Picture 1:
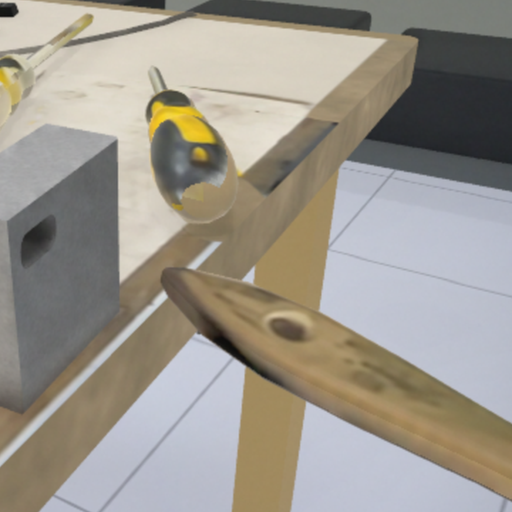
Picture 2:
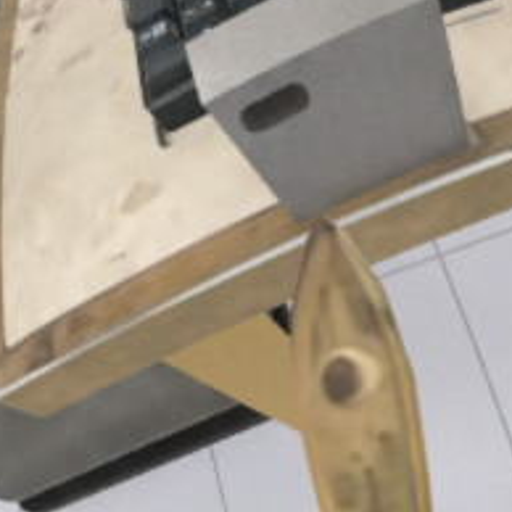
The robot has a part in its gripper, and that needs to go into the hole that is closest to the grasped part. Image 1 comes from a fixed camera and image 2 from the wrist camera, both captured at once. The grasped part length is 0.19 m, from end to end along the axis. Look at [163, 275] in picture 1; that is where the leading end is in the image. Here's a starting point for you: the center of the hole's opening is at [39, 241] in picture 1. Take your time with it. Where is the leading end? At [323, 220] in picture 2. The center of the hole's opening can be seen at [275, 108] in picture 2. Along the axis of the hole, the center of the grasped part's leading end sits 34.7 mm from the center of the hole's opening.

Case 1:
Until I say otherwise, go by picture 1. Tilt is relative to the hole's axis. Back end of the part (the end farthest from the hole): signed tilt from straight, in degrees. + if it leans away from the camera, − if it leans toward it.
-6°
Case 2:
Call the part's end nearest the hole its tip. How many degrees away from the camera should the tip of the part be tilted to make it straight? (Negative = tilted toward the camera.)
-6°
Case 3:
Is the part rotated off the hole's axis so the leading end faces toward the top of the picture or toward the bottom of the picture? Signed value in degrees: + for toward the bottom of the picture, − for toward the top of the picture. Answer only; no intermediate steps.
-11
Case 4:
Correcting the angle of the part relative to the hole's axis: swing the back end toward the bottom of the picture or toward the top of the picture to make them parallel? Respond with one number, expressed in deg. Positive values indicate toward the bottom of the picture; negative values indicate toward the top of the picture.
-11
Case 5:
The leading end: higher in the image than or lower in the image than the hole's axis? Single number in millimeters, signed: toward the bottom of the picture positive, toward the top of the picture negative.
0.2
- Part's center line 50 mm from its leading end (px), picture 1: [361, 376]
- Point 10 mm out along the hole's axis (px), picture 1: [72, 250]
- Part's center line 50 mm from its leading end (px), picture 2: [369, 472]
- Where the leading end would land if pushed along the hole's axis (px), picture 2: [277, 109]
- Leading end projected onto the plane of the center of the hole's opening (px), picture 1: [39, 242]
